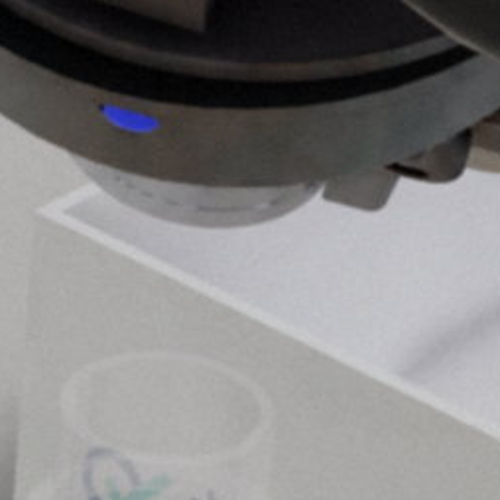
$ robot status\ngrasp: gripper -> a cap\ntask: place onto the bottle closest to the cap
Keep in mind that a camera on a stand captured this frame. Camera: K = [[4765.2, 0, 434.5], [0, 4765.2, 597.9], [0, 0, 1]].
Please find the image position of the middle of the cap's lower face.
(196, 126)
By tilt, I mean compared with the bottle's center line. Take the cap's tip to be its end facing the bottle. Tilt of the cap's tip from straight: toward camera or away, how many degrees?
Away, 15°
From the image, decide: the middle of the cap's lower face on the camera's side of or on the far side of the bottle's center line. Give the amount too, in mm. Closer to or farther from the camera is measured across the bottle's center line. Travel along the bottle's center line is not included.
far side, 4.4 mm
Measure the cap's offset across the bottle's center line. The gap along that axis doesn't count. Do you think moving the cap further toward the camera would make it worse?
No
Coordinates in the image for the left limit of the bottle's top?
(58, 395)
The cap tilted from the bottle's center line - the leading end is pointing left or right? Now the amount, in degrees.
left, 6 deg
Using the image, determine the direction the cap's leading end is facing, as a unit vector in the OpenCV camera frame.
[-0.21, 0.63, 0.75]
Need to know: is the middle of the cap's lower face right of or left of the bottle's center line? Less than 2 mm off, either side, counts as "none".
none
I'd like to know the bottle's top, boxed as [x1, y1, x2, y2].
[59, 349, 275, 464]
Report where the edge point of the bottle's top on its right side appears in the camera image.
(276, 416)
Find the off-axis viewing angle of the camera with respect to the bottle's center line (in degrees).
58 deg
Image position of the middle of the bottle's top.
(167, 405)
